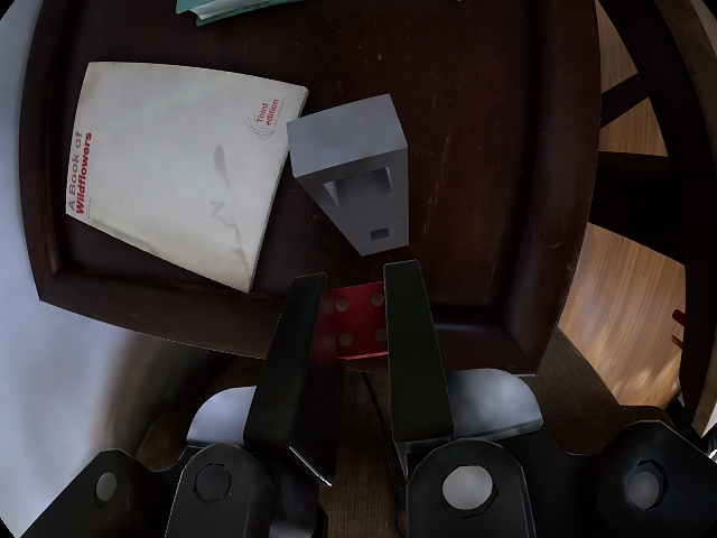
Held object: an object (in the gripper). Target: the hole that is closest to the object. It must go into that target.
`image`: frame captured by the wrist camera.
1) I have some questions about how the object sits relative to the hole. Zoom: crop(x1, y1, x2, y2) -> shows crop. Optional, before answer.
crop(170, 50, 460, 340)
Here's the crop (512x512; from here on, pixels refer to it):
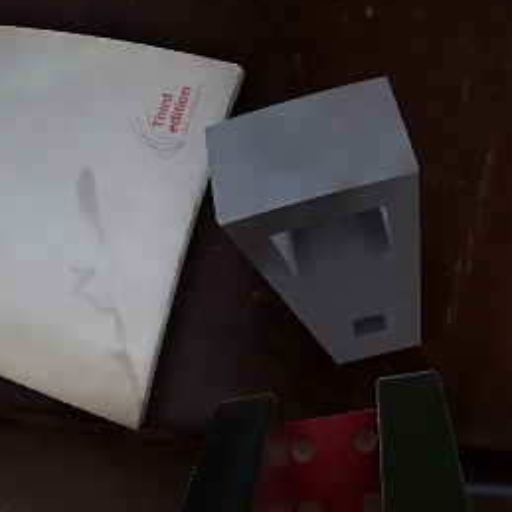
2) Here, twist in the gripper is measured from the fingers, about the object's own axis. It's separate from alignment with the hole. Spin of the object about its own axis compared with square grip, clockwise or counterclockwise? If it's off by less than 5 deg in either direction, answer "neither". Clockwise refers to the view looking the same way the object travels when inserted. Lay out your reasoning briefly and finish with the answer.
Across its leading end, its midline runs from [285, 437] to [394, 419]
Square in the fingers, that would run from [285, 437] to [394, 419]
So it's rolled about 0°
=> neither
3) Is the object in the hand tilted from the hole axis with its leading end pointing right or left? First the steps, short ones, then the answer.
Leading end at [339, 429]
10 mm back along its center line: [349, 503]
If it were straight, that would be at [355, 503]
The difference has a component of 5.5 px left
At about 7.68 px/mm, that's 5.5 / 7.68 = 0.7 mm
Its rear end leans asin(0.7 / 10) = 4° that way, so its leading end points right
=> right
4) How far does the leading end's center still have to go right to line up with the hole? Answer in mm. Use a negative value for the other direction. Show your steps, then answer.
Leading end at [339, 429], hole at [336, 243]
Gap along the axis ≈ 26.1 mm
Pushed straight in, it lands at [301, 250]
Its miss has a component of 35.8 px left
Scale that way ≈ 6.92 px/mm
Offset = 35.8 / 6.92 = 5.2 mm
=> +5.2
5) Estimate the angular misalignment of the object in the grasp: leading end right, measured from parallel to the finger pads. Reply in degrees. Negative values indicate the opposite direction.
-2
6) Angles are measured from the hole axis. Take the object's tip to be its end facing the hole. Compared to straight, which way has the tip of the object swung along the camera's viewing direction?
Away from the camera
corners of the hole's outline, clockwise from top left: [269, 236], [385, 205], [392, 251], [296, 276]
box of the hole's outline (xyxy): [269, 205, 392, 276]
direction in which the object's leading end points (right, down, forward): [-0.12, -0.94, 0.33]
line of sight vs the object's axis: 76 deg
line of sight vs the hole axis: 65 deg
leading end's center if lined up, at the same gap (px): [377, 421]
